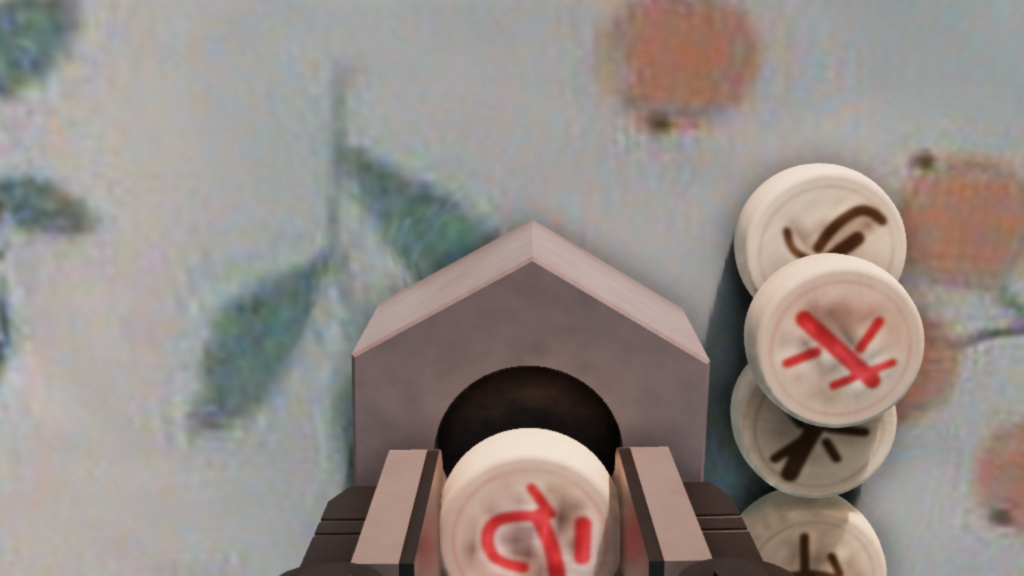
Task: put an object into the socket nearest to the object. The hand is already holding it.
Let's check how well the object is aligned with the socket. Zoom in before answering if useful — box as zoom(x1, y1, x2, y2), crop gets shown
zoom(300, 176, 700, 576)
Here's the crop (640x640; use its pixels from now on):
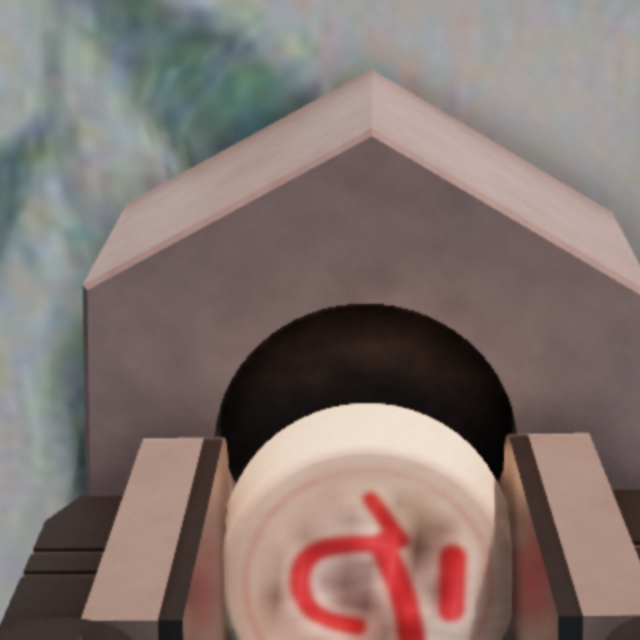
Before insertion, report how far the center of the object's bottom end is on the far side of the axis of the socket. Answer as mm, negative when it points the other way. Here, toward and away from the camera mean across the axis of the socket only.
7
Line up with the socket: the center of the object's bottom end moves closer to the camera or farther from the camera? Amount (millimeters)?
closer, 7 mm
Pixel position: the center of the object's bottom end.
(367, 533)
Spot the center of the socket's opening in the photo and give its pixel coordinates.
(365, 449)
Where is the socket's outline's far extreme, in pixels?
(364, 589)
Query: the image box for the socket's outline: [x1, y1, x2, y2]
[214, 303, 517, 589]
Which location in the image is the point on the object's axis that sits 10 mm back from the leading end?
(367, 584)
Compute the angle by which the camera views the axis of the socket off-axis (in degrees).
21 deg
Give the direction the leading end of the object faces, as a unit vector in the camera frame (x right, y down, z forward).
[0.01, -0.23, 0.97]
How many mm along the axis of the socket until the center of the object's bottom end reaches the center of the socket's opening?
1 mm
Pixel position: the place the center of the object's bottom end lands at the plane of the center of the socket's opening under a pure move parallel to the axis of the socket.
(367, 526)
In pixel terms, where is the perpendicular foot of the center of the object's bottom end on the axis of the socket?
(365, 455)
